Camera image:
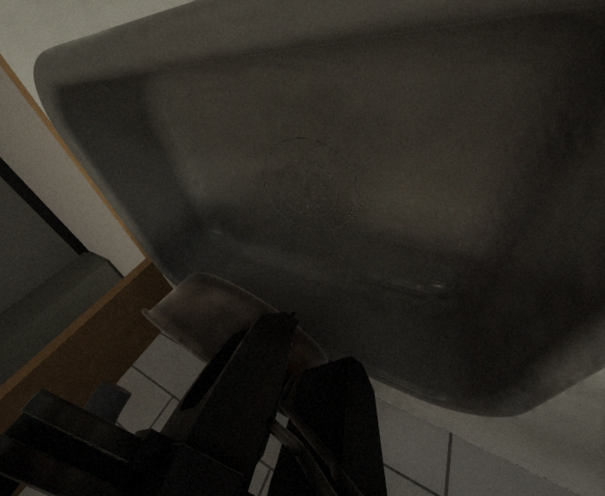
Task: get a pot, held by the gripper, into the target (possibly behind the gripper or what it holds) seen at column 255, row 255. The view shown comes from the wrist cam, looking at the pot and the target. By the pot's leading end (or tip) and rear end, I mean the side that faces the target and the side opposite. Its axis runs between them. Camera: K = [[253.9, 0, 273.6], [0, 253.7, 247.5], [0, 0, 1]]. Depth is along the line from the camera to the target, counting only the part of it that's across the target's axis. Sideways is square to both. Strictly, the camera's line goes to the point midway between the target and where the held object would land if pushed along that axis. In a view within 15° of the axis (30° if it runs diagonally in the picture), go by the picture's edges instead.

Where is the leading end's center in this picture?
(259, 316)

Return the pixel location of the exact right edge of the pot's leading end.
(322, 358)

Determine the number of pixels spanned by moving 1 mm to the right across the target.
2.0

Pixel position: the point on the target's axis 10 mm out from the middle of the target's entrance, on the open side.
(244, 269)

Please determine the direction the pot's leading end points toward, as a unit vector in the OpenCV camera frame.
[0.52, -0.76, 0.39]

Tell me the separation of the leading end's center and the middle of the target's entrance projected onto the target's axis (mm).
14

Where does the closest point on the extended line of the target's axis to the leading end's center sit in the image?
(239, 276)

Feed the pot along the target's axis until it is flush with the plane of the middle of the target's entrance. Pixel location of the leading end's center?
(272, 295)

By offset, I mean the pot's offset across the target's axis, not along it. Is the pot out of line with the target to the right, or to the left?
right

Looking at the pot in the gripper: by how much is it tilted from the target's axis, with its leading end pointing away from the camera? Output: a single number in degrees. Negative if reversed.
-12

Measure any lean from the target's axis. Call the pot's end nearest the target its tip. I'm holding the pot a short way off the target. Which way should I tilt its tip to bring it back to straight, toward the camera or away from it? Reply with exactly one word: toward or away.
away

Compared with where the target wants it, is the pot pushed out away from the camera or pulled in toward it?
Pushed out

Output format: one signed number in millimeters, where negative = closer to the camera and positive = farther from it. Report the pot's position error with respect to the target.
26

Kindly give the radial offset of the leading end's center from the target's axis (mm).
33
